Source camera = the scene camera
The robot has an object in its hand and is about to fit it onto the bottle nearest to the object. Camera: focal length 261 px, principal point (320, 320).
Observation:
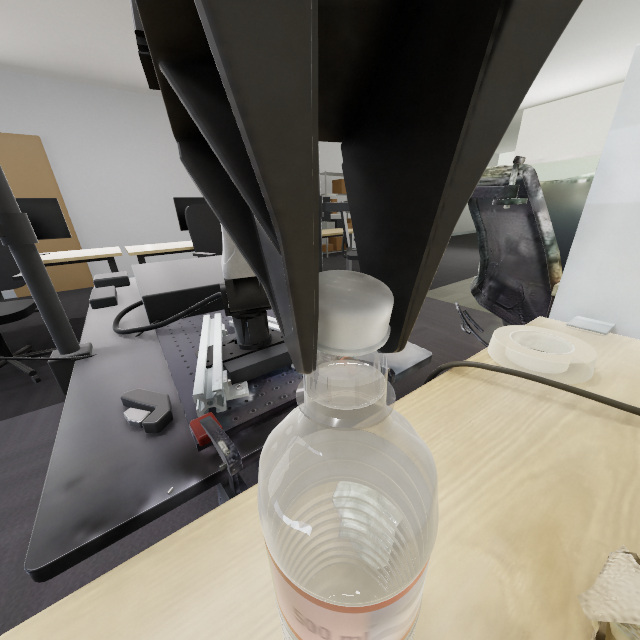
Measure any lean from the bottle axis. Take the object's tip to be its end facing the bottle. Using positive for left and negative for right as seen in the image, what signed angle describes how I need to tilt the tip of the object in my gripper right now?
-6°
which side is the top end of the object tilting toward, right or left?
right
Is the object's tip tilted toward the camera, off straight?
No.
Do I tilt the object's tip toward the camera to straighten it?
Yes.
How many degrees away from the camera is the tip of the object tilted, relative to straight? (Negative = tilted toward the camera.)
13°
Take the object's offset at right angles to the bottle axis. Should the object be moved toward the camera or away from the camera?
toward the camera
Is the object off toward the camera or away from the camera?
away from the camera
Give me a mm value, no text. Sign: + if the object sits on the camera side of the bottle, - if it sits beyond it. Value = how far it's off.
-6.0
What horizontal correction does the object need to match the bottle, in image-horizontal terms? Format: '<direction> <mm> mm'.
right 0.8 mm
